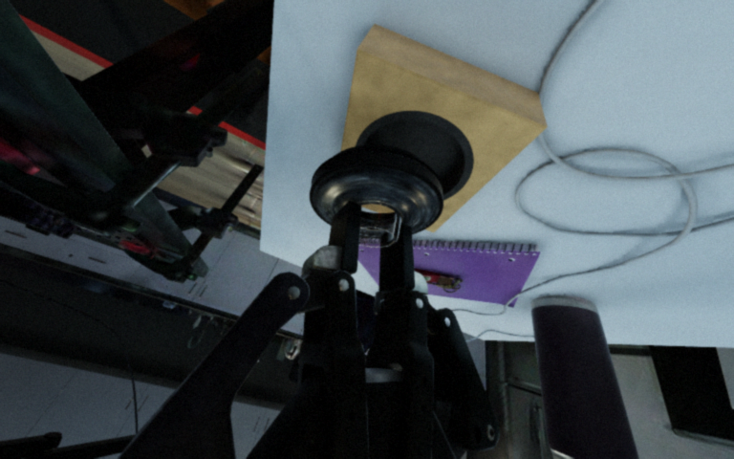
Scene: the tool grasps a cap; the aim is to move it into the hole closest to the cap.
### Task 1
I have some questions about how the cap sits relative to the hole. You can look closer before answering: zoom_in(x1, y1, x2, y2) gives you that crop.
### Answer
zoom_in(260, 0, 550, 290)
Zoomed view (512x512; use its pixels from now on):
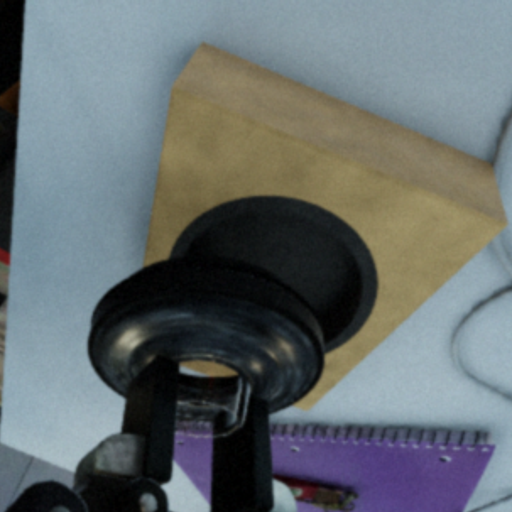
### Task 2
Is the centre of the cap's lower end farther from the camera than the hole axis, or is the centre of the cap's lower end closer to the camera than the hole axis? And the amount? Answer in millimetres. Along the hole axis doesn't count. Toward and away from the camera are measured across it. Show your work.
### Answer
Leading end at [206, 334], hole at [264, 297]
Gap along the axis ≈ 42.7 mm
Pushed straight in, it lands at [230, 258]
Its miss has a component of 29.6 px closer to the camera
Scale that way ≈ 1.93 px/mm
Offset = 29.6 / 1.93 = 15.3 mm
Answer: 15.3 mm closer
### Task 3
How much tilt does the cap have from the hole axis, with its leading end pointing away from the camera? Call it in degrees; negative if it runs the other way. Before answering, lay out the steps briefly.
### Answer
If it were straight, the cap would be seen about 49° from end-on
It's seen about 52° from end-on
Its rear end leans 52 - 49 = 3° farther from the camera, so its leading end points closer to the camera
Answer: -3
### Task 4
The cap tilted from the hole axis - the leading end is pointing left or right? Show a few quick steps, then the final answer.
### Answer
Leading end at [206, 334]
30 mm back along its center line: [199, 410]
If it were straight, that would be at [184, 404]
The difference has a component of 16.0 px right
At about 3.18 px/mm, that's 16.0 / 3.18 = 5.0 mm
Its rear end leans asin(5.0 / 30) = 10° that way, so its leading end points left
Answer: Left
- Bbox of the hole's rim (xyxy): [178, 211, 362, 356]
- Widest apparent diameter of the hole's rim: 184 px
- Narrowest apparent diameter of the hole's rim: 145 px
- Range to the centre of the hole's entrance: 18.1 cm
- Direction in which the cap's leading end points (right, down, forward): [0.09, -0.88, 0.46]
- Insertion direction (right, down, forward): [0.25, -0.82, 0.51]
